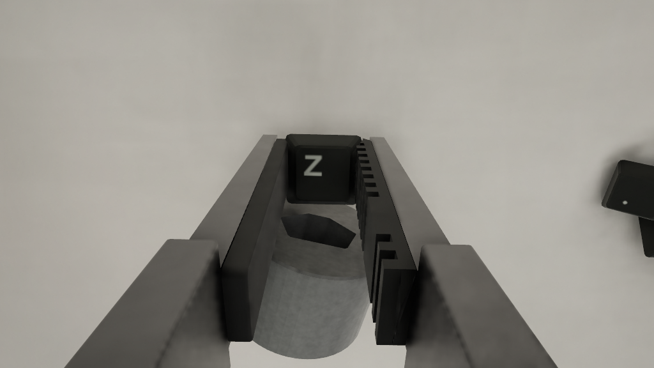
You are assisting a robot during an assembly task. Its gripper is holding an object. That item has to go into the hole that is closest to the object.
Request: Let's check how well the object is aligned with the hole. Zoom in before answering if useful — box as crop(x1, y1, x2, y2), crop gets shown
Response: crop(200, 130, 400, 330)
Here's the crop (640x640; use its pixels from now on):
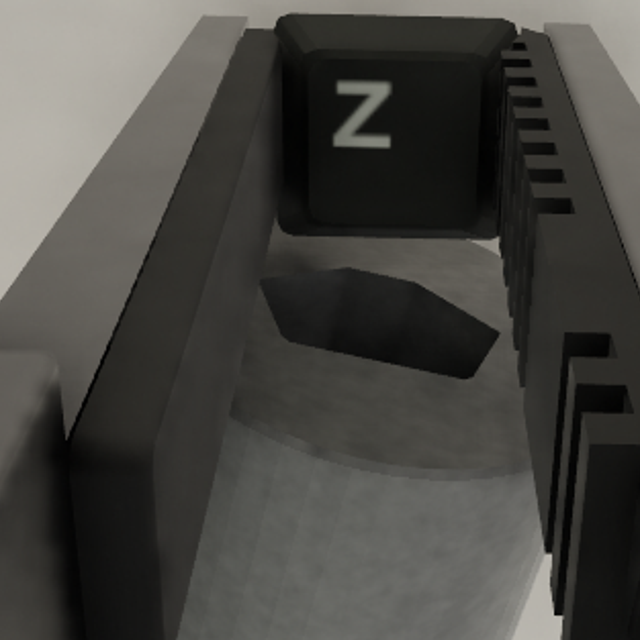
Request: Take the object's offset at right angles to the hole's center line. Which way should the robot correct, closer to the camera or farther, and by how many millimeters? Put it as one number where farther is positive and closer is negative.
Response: -6.3 mm
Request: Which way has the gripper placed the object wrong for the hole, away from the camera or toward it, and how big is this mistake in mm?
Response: Away from the camera, 6.3 mm.
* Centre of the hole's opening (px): x=379, y=315
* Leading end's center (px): x=391, y=245
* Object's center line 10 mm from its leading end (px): x=394, y=128
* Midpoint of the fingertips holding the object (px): x=394, y=98
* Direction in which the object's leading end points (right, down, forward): [-0.02, 0.92, 0.39]
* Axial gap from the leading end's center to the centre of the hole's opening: 0.28 cm
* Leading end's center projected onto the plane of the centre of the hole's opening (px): x=383, y=274
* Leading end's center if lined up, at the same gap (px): x=388, y=284
